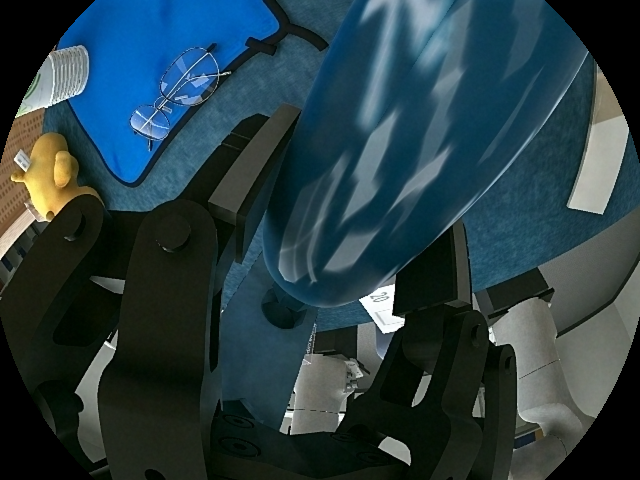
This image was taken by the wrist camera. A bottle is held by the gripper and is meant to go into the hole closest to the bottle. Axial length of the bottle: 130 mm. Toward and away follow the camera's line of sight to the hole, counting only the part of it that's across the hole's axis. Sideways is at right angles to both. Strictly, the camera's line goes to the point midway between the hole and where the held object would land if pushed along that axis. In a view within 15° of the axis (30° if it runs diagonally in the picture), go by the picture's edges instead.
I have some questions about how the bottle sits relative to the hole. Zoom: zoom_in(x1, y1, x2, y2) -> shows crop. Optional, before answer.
zoom_in(180, 140, 450, 410)
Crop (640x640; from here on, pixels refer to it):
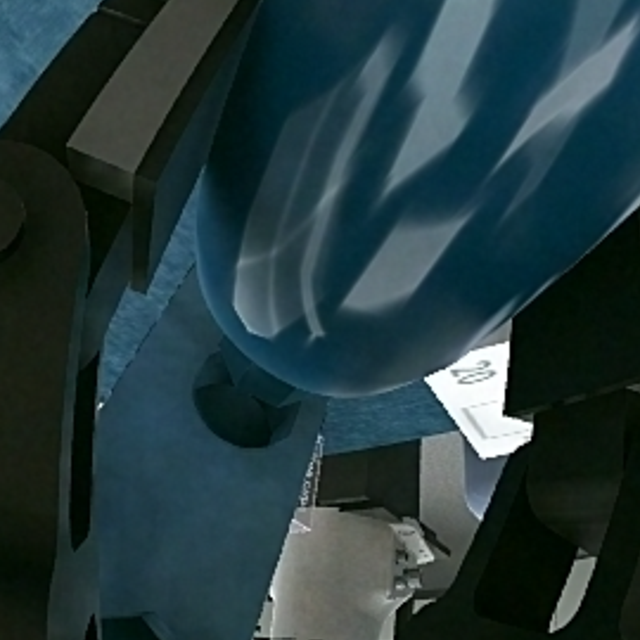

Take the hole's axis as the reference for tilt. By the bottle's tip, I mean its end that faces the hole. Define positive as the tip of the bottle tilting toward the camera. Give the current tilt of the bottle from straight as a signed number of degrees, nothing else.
-8

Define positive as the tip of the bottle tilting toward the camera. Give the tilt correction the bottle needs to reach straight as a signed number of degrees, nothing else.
8

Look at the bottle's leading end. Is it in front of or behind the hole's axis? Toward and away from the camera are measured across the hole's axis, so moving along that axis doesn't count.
behind

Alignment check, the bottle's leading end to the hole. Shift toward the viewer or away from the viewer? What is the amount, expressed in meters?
toward, 0.003 m

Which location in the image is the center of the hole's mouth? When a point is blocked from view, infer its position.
x=247, y=395

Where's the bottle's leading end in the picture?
x=275, y=353

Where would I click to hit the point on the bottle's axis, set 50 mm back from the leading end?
x=401, y=173

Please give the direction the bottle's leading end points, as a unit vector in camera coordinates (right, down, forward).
[-0.37, 0.58, 0.72]

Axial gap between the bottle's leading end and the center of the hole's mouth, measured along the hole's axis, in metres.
0.012 m

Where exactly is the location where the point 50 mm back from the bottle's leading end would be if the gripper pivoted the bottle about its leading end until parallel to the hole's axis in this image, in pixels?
x=419, y=151

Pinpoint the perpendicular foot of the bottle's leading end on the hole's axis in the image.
x=268, y=367
